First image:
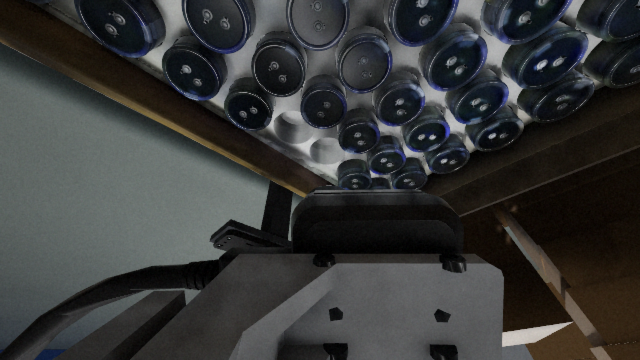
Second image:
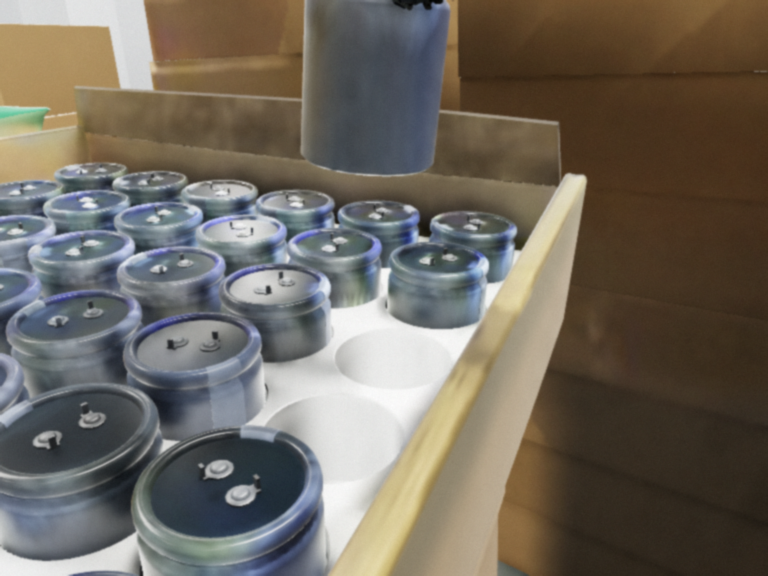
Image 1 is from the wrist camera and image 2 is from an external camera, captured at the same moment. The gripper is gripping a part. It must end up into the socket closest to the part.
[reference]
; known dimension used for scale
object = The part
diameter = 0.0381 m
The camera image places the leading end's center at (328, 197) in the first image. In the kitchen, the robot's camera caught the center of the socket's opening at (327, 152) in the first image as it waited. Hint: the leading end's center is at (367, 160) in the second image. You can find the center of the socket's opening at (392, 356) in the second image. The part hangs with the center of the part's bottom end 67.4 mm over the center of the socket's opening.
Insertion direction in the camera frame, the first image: [0.00, -0.76, 0.64]
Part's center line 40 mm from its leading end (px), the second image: (377, 9)
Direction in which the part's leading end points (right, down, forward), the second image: [-0.08, 0.91, 0.40]

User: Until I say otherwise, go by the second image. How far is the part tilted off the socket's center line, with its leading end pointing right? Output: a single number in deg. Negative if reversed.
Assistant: -4

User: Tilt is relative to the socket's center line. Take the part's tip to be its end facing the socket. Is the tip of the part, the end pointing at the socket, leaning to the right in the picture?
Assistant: No
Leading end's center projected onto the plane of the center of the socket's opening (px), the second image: (365, 361)
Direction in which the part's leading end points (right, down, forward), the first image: [0.01, -0.80, 0.60]

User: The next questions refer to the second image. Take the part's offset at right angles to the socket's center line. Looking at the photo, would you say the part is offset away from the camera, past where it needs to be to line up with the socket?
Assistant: No

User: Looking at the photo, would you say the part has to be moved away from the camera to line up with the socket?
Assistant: Yes

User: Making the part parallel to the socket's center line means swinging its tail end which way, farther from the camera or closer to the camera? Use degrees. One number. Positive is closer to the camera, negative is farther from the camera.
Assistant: 1

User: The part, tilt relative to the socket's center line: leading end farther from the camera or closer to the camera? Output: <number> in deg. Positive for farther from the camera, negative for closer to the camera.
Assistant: -1
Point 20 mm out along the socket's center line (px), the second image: (394, 303)
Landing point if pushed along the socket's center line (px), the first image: (327, 145)
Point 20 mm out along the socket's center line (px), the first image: (327, 165)

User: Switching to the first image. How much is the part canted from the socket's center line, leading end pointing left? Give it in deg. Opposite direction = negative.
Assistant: -1

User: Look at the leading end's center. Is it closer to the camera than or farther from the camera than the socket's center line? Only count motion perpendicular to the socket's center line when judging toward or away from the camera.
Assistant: Closer
